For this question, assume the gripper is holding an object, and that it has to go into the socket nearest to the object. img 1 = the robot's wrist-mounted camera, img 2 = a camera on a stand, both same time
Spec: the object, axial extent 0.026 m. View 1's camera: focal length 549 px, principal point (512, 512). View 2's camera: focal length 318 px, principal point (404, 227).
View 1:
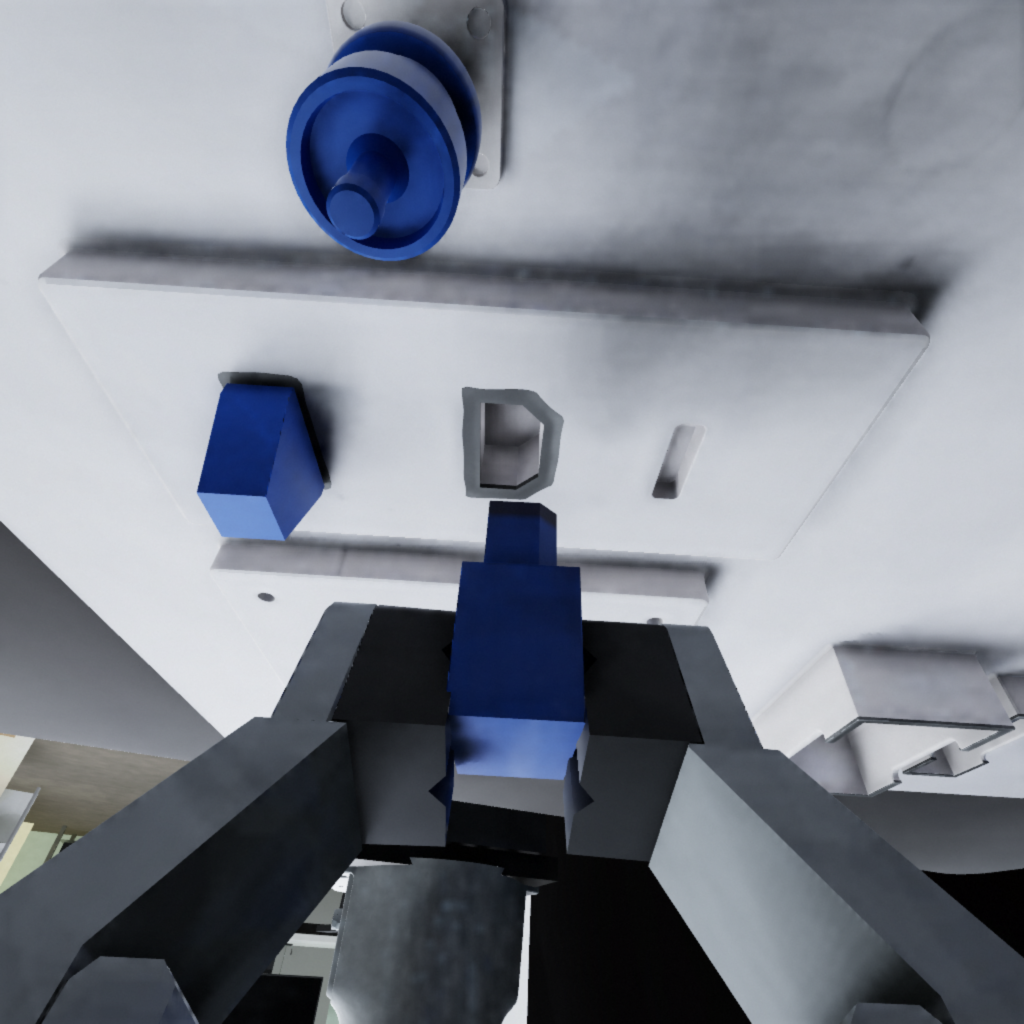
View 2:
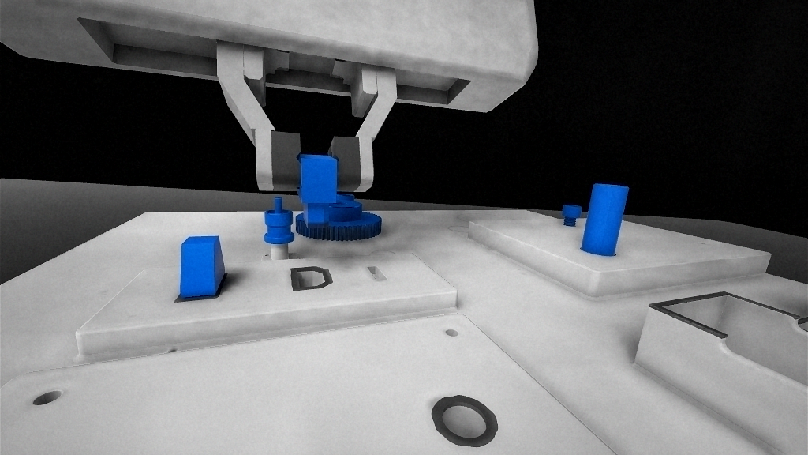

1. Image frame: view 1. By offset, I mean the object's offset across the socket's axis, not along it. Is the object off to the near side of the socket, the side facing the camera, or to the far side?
near
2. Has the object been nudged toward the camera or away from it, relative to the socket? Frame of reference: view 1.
Toward it
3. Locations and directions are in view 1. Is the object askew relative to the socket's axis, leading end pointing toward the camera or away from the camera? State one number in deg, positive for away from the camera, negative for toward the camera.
-2
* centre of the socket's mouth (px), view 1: (510, 450)
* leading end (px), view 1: (521, 542)
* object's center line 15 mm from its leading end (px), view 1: (516, 650)
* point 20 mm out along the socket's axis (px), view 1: (503, 550)
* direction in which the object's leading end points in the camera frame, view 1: [0.05, -0.78, 0.62]
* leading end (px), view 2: (315, 222)
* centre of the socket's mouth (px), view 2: (311, 277)
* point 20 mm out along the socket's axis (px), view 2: (311, 228)
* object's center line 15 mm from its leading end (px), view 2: (315, 185)
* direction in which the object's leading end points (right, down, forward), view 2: [-0.07, 0.96, 0.27]
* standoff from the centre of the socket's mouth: 21.6 mm
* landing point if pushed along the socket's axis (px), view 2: (316, 273)
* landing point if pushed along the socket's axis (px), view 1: (526, 432)
